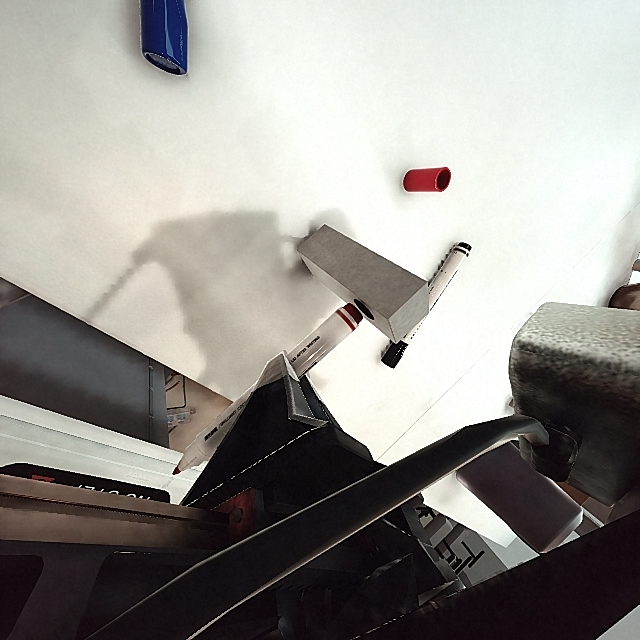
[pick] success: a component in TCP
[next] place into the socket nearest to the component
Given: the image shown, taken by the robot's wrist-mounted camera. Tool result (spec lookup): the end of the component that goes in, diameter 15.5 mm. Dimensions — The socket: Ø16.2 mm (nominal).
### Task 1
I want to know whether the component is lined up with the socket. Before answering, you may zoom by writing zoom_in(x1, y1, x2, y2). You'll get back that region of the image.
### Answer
zoom_in(300, 250, 410, 360)
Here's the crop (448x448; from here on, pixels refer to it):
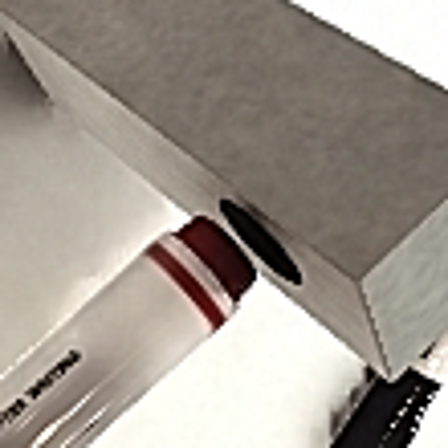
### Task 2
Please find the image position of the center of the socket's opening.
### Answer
(259, 241)
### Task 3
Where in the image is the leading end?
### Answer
(231, 246)
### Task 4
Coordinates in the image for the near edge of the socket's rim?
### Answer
(269, 233)
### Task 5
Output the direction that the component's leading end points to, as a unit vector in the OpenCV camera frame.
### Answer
[0.75, -0.66, 0.04]
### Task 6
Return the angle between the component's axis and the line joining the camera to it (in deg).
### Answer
79.9
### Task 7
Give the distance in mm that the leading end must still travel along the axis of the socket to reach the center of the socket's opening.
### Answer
3 mm
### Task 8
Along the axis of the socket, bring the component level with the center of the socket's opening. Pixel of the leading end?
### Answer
(245, 233)
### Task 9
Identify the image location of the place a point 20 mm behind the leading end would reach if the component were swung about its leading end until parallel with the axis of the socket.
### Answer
(126, 344)
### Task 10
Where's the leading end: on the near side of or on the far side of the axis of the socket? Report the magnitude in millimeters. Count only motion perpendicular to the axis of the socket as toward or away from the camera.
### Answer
Can't tell exactly from this view: somewhere between 3 mm to the near side and 9 mm to the far side. A closer look or another angle would help.
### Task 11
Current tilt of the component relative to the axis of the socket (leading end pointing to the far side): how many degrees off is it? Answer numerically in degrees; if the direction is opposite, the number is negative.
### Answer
-0.6
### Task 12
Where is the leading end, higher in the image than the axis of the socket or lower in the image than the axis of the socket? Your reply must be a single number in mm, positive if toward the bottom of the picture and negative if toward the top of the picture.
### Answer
-2
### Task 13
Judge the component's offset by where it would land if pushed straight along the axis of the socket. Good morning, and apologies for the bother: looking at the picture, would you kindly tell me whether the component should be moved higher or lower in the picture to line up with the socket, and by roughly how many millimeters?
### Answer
Lower, by 2 mm
